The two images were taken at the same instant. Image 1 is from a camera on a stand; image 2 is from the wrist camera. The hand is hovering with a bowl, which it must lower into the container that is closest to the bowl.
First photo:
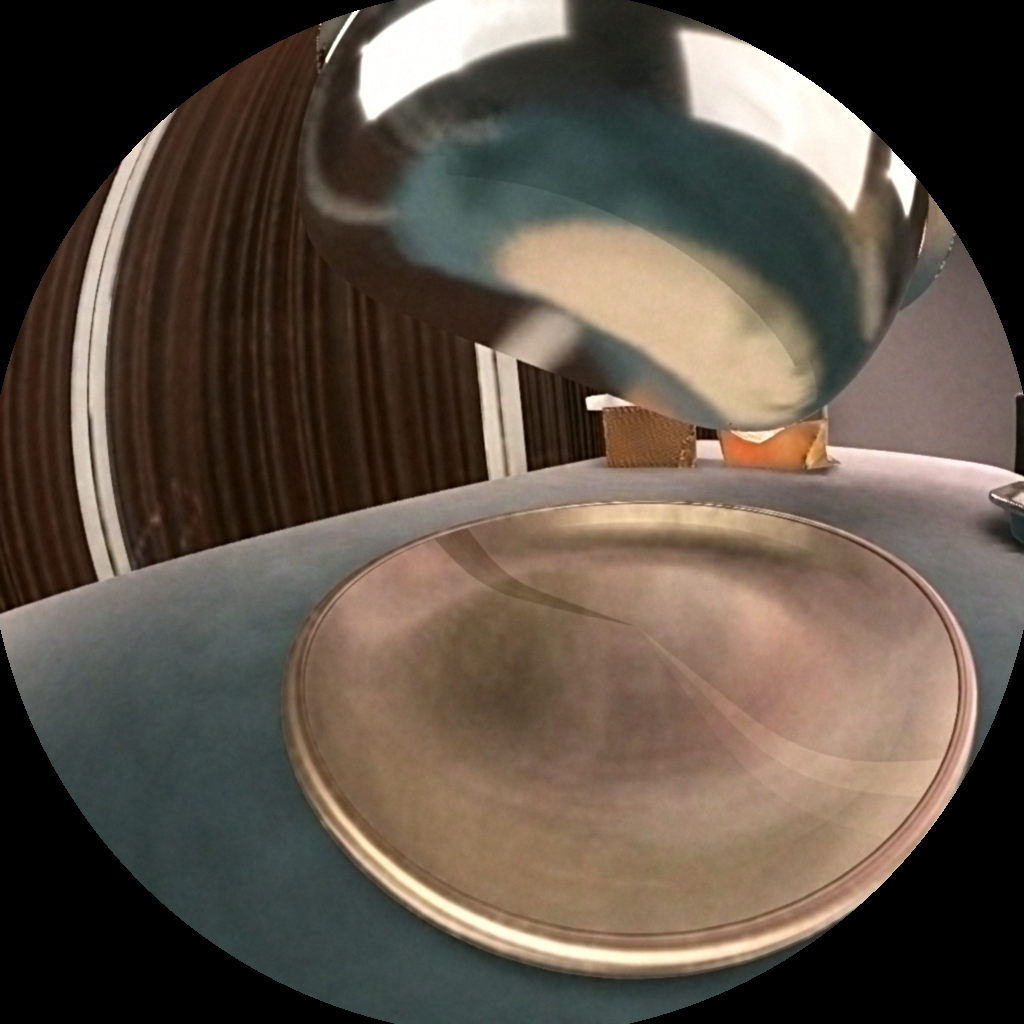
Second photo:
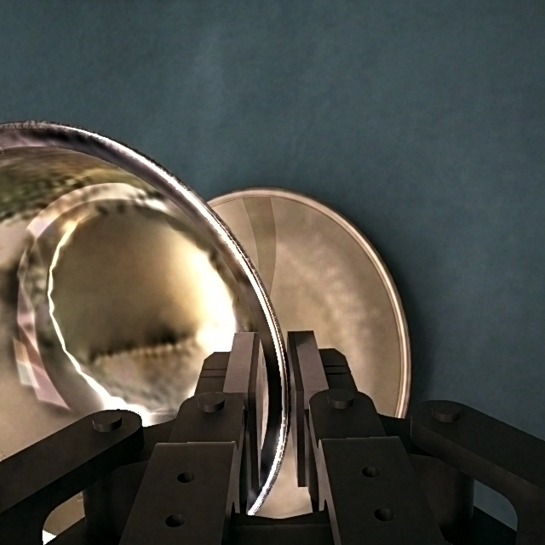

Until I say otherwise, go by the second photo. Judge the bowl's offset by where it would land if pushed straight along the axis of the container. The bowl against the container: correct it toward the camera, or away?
toward the camera
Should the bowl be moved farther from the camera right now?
No
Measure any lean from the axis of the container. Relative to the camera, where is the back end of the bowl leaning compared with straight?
Toward the camera
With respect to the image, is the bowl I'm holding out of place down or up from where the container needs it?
up
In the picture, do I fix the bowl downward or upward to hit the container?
Fix it downward in the picture.
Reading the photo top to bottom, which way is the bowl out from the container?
Toward the top
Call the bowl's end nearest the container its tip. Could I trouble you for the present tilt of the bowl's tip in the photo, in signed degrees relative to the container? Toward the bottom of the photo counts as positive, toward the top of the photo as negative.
-23°
